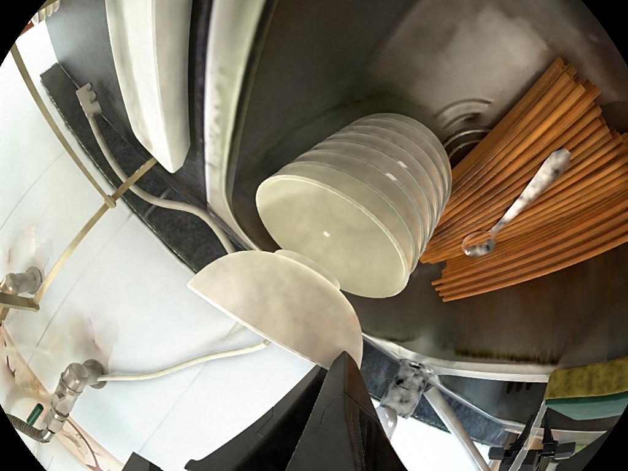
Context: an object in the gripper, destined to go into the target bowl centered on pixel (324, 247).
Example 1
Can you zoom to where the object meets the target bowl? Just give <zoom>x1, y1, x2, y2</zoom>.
<zoom>170, 120, 450, 400</zoom>
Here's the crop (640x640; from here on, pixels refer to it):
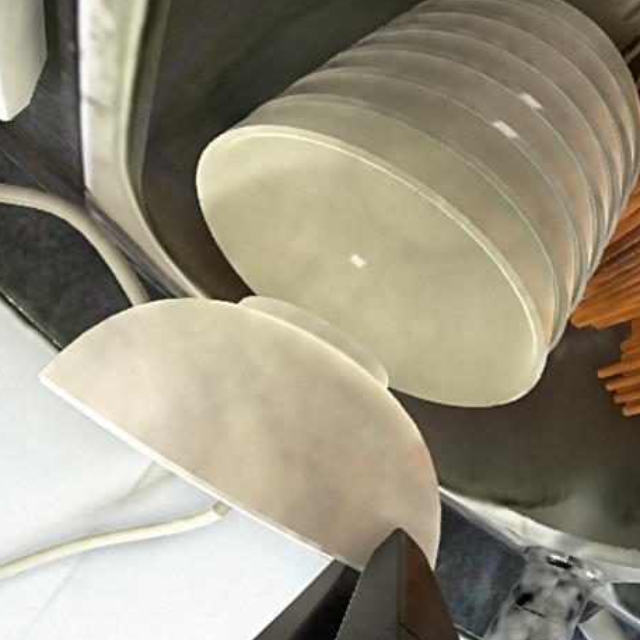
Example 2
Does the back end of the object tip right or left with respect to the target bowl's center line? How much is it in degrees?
Right, 5°
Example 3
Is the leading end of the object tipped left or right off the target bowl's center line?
Left
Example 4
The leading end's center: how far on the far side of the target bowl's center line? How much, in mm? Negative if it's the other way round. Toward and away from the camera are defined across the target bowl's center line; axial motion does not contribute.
10
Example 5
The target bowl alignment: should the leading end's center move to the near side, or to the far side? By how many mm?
Near side, 10 mm
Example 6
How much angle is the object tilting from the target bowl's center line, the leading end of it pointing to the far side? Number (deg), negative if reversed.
0
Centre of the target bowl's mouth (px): (352, 291)
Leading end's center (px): (311, 347)
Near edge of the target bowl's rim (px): (420, 194)
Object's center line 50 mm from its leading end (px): (224, 498)
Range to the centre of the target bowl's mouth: 16.2 cm
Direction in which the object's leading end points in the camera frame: [0.46, -0.77, 0.45]
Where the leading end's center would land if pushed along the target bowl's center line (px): (343, 301)
